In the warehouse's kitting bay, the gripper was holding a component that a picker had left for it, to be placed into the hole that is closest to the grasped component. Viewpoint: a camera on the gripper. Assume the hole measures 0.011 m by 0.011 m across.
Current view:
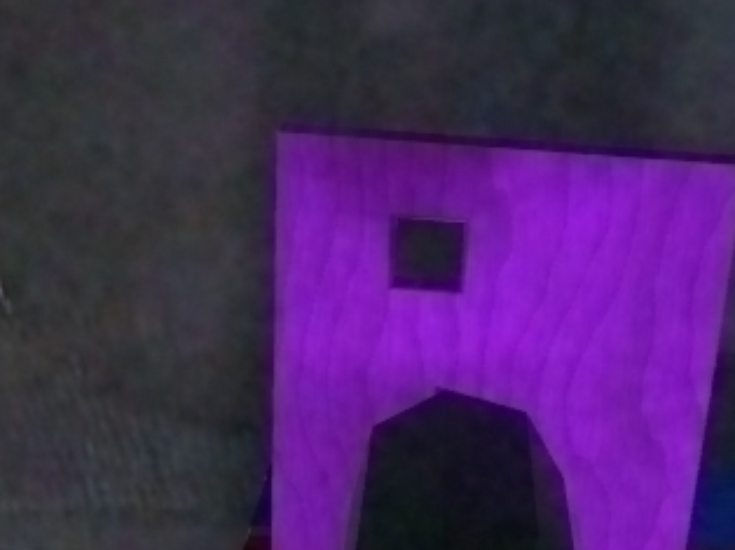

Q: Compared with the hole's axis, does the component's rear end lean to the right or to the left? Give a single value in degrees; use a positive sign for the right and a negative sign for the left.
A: +1
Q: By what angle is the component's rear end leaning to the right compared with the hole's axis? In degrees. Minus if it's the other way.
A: +1
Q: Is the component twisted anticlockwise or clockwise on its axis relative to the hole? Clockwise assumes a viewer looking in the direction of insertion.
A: Clockwise
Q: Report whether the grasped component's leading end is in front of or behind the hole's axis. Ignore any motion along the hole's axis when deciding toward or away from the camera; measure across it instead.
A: Behind
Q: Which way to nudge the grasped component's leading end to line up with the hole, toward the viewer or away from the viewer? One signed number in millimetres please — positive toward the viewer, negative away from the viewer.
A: +15.3
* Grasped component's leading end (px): [457, 414]
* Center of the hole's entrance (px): [428, 255]
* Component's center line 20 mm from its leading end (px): [457, 473]
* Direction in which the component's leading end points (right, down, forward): [0.01, -0.45, 0.89]
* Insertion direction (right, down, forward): [0.02, -0.44, 0.90]
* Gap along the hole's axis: 28.2 mm
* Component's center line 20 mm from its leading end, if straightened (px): [455, 472]
